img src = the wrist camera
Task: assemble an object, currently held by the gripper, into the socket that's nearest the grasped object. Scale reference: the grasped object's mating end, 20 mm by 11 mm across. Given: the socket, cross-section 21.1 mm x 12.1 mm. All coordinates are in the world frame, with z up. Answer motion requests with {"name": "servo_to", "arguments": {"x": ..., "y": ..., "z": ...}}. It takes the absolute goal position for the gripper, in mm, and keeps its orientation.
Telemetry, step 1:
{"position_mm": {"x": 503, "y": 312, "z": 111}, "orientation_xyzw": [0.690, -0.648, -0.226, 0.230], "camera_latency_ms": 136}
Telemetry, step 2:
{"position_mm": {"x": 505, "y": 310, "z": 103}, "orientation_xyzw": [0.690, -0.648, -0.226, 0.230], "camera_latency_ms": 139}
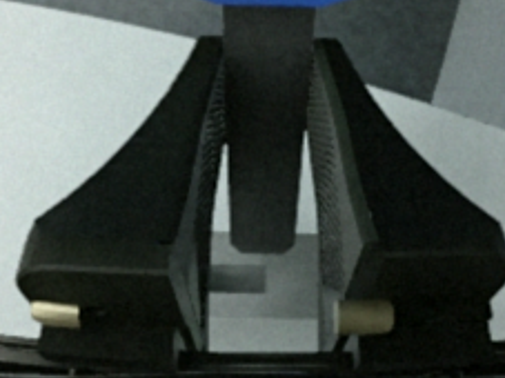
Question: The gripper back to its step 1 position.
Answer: {"name": "servo_to", "arguments": {"x": 503, "y": 312, "z": 111}}
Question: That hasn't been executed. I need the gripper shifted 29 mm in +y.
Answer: {"name": "servo_to", "arguments": {"x": 505, "y": 339, "z": 103}}
